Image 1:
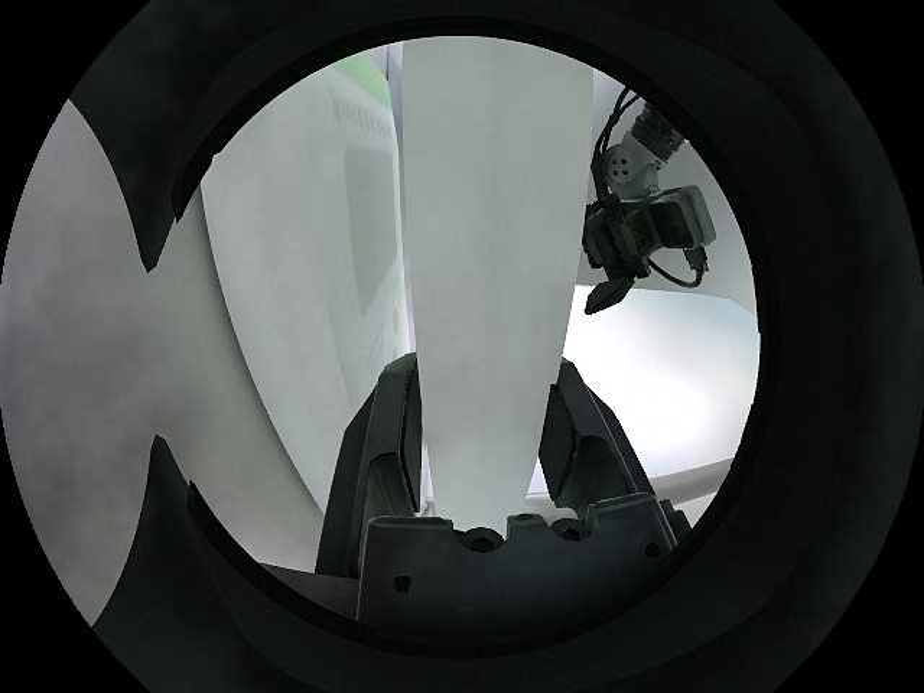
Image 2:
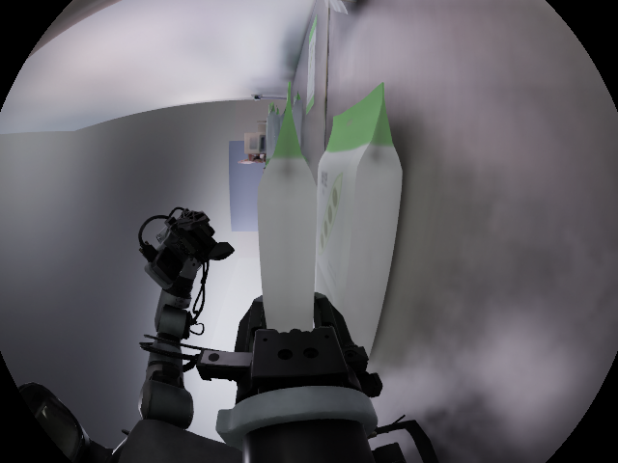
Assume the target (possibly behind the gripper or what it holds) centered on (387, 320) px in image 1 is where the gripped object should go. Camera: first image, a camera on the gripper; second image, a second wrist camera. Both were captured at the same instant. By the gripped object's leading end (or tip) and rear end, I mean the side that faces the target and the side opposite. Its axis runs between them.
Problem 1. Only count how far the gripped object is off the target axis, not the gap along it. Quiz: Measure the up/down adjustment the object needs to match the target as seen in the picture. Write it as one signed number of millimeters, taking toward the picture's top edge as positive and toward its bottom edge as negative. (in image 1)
-6.8 mm
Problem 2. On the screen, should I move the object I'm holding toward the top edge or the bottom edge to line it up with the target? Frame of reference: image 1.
bottom
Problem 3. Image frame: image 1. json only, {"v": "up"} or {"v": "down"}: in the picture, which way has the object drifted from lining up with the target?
{"v": "up"}
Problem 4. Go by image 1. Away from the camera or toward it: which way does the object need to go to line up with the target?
away
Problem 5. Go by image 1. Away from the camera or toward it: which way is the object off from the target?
toward
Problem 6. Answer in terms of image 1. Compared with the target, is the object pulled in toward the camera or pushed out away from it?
Pulled in
